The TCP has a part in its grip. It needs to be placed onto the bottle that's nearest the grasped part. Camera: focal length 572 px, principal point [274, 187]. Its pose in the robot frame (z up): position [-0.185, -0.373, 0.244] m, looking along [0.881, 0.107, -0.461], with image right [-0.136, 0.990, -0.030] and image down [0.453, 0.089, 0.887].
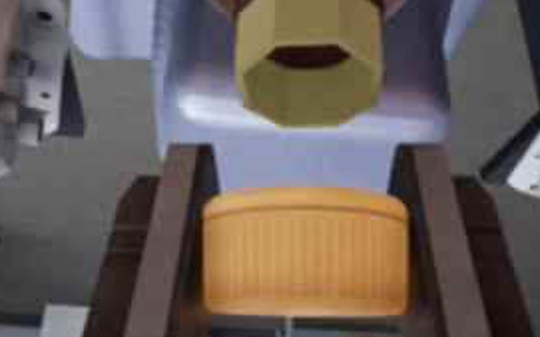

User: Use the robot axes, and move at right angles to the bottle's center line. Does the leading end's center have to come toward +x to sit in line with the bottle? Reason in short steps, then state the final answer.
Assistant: Move to the right ≈ 0.5 mm, along [-0.18, 0.98, 0.00]
Move away from the viewer ≈ -2.0 mm, along [0.98, 0.18, 0.00]
x: 0.5 × -0.18 + -2.0 × 0.98 = -2.0 mm
Answer: no
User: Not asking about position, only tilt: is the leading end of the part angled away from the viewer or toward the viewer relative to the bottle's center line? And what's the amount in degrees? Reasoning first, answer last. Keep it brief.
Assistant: Leading end at [304, 207]
10 mm back along its center line: [304, 271]
If it were straight, that would be at [304, 267]
The difference has a component of 4.9 px away from the viewer
At about 2.2 px/mm, that's 4.9 / 2.2 = 2.2 mm
Its tail end leans asin(2.2 / 10) = 13° that way, so its leading end points toward the viewer
Answer: toward, 13°
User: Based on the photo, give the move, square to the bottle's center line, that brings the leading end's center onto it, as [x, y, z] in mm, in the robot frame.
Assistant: [-2.1, 0.2, 0.0]
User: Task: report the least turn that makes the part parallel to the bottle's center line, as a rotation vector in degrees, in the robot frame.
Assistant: [2, -13, 0]
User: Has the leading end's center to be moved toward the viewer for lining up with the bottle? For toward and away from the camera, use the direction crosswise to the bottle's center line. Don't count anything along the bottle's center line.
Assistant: yes
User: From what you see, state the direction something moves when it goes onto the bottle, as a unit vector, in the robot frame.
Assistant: [0.00, 0.00, -1.00]
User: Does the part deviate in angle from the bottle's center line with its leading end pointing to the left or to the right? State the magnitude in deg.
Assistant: 0°
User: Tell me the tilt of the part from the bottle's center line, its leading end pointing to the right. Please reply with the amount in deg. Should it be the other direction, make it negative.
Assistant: 0
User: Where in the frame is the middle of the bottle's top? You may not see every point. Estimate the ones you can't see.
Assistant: [308, 88]
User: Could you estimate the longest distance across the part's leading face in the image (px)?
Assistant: 203 px
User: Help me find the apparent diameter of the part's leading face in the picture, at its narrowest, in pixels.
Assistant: 45 px
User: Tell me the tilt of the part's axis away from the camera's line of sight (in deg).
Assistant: 77°
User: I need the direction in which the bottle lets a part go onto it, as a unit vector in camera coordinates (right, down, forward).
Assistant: [0.03, -0.89, 0.46]
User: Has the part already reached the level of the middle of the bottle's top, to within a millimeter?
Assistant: no
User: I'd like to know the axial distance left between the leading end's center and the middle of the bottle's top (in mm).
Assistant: 21.9 mm
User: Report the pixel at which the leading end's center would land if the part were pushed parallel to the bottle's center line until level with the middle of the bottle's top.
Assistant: [305, 95]
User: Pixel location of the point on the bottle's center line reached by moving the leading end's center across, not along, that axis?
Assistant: [307, 202]
